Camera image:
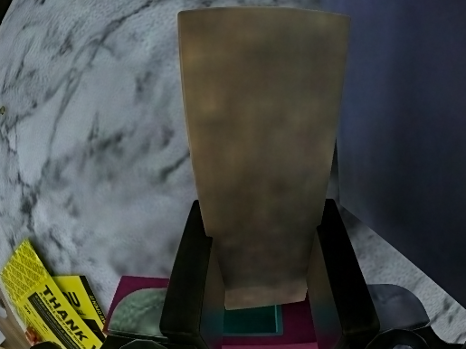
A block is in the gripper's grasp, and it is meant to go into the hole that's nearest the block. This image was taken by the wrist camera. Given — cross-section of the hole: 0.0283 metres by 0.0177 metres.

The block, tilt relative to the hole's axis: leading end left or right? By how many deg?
Left, 1°
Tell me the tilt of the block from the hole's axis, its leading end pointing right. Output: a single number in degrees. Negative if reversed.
-1
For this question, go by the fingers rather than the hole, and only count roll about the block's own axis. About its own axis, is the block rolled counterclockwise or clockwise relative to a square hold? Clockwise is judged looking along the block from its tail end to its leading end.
Counterclockwise
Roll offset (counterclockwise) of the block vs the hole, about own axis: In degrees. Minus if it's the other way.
7
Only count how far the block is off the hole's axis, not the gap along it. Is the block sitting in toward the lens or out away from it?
out
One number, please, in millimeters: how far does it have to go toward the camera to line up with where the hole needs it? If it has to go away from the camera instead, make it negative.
+2.1 mm
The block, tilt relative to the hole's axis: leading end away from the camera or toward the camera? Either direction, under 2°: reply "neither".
neither
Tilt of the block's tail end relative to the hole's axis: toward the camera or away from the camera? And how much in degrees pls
Toward, 1°
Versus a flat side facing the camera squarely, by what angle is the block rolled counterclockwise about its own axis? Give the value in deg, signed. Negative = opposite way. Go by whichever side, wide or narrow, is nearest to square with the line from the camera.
6
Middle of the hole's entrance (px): [236, 310]
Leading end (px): [262, 287]
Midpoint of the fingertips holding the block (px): [263, 225]
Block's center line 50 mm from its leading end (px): [260, 144]
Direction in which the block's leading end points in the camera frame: [-0.04, 0.78, 0.63]
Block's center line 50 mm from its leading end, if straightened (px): [255, 143]
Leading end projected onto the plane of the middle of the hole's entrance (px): [263, 301]
